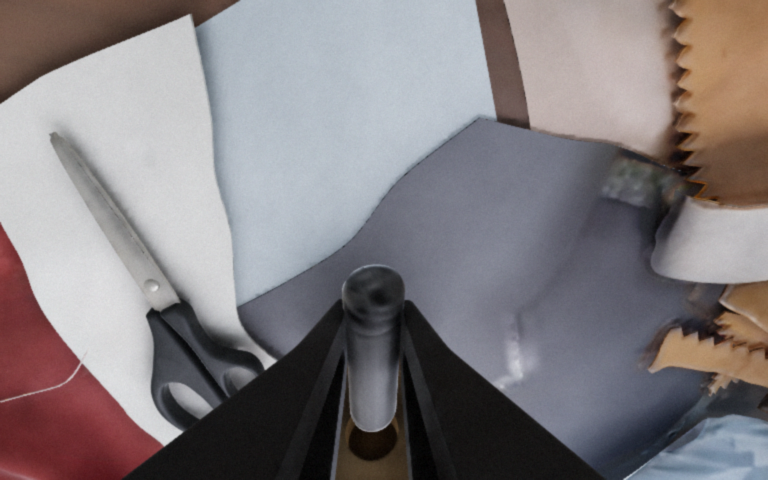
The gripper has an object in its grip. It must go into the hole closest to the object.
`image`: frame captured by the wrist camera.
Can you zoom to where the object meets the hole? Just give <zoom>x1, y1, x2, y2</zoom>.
<zoom>240, 220, 500, 480</zoom>
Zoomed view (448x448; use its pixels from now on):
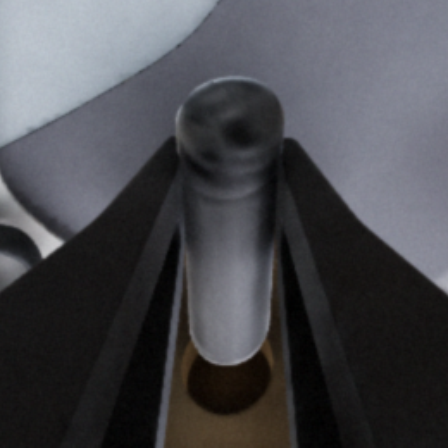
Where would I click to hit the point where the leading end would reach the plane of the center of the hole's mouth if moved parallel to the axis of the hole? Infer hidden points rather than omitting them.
(228, 344)
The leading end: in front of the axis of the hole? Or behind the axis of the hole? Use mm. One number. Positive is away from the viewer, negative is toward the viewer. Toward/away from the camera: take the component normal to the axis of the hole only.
3.7
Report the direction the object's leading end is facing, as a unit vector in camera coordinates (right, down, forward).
[-0.01, 0.86, 0.51]
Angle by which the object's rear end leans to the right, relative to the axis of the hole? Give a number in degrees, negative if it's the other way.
3
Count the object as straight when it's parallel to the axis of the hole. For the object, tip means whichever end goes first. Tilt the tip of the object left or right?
Right
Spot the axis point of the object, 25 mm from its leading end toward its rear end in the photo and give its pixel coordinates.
(227, 252)
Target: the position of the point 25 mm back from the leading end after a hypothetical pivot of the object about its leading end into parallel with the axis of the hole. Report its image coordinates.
(223, 288)
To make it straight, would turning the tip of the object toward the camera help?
No
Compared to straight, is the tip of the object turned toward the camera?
Yes
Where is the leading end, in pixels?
(228, 336)
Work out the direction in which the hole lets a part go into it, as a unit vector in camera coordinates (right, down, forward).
[0.01, 0.68, 0.73]
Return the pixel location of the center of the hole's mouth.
(227, 363)
